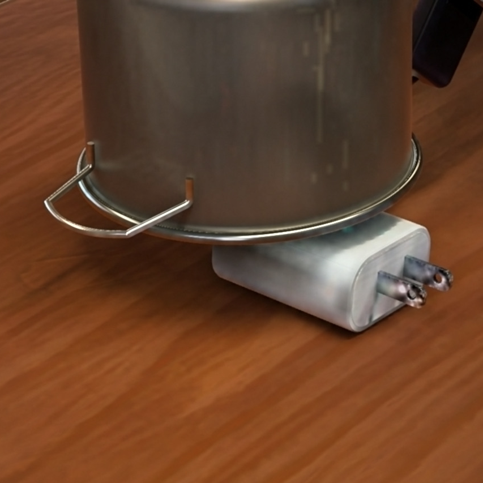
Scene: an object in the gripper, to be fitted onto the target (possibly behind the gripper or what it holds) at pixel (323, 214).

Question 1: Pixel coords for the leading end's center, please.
(249, 166)

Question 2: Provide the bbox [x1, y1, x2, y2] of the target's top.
[221, 171, 425, 260]

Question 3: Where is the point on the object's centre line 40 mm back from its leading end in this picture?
(245, 33)

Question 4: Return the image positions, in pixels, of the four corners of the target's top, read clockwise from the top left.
(221, 205), (287, 171), (425, 223), (362, 260)

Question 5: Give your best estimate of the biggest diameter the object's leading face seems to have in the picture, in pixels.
347 px

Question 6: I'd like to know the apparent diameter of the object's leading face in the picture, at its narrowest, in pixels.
150 px

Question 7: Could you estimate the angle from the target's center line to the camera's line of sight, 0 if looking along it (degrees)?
64 degrees

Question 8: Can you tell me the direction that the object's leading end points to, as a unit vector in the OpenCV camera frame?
[0.04, 0.88, 0.48]

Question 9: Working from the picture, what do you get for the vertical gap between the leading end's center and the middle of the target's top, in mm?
6 mm

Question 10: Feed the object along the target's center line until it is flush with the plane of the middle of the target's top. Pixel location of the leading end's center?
(248, 185)

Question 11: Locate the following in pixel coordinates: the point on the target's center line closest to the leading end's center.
(324, 194)

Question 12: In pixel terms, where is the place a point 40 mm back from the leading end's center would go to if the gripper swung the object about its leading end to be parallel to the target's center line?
(256, 33)

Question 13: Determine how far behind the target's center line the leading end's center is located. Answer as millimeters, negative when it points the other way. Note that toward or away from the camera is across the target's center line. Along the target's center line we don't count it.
+15

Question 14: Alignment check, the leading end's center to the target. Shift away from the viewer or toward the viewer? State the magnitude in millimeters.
Toward, 15 mm

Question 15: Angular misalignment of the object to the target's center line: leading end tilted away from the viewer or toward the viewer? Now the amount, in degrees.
Away, 1 degree

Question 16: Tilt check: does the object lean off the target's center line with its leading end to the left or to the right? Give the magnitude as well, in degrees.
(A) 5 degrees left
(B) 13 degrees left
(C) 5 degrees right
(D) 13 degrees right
C

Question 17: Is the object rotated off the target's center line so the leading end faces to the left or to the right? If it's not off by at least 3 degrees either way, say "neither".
Right

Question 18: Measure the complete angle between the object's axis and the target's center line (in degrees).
5 degrees
